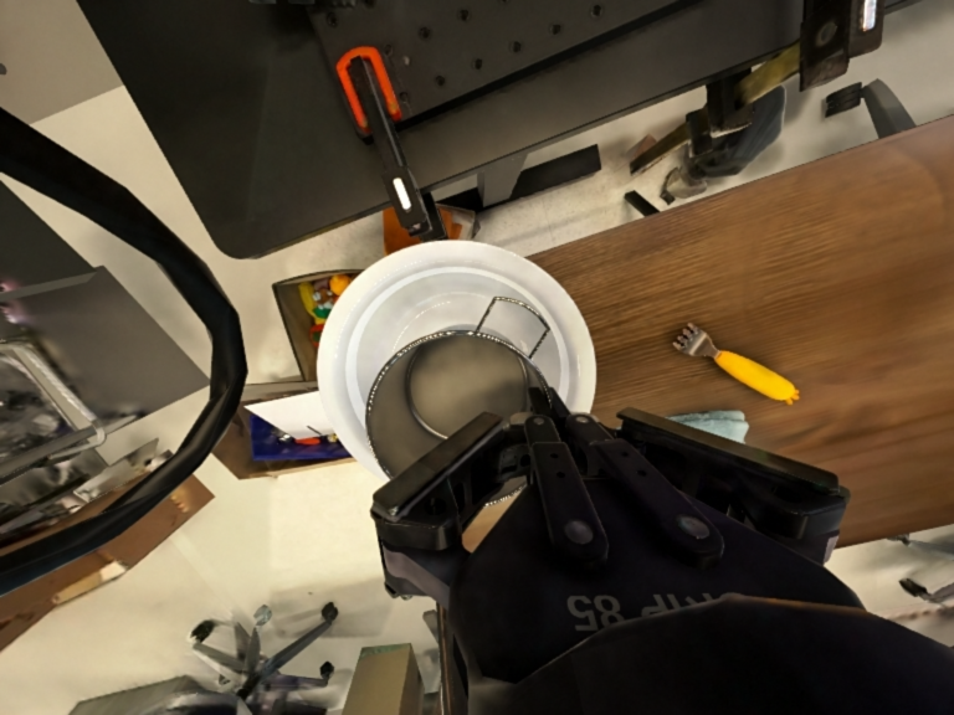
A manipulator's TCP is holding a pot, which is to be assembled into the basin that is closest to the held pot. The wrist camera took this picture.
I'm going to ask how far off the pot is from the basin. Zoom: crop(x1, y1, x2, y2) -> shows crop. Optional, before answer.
crop(190, 0, 710, 520)
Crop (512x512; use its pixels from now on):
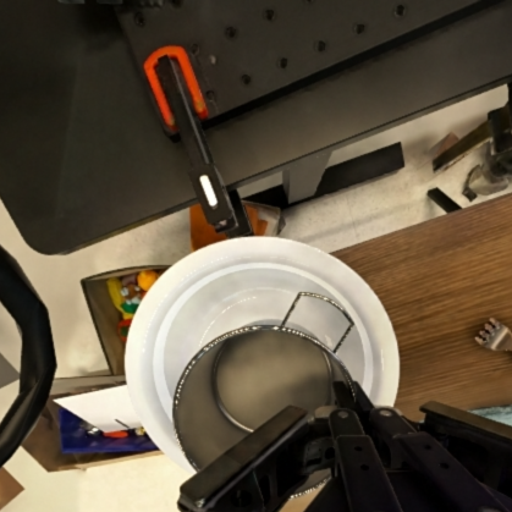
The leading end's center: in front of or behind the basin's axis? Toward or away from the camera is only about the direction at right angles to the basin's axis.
In front
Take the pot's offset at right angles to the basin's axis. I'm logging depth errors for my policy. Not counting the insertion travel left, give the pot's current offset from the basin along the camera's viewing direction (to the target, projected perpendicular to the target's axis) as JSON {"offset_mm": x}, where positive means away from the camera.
{"offset_mm": -4.6}
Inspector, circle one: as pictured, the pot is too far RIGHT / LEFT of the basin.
Right
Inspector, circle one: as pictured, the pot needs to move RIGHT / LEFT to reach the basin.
Left
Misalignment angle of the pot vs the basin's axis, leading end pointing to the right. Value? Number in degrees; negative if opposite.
2
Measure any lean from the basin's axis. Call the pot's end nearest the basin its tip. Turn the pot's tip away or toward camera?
toward
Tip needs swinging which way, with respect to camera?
Toward the camera.
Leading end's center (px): [272, 380]
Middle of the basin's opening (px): [261, 379]
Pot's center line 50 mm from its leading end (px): [267, 407]
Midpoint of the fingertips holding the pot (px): [343, 395]
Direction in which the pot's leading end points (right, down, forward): [0.02, -0.20, 0.98]
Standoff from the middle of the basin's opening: 10.8 mm
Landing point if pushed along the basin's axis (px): [272, 375]
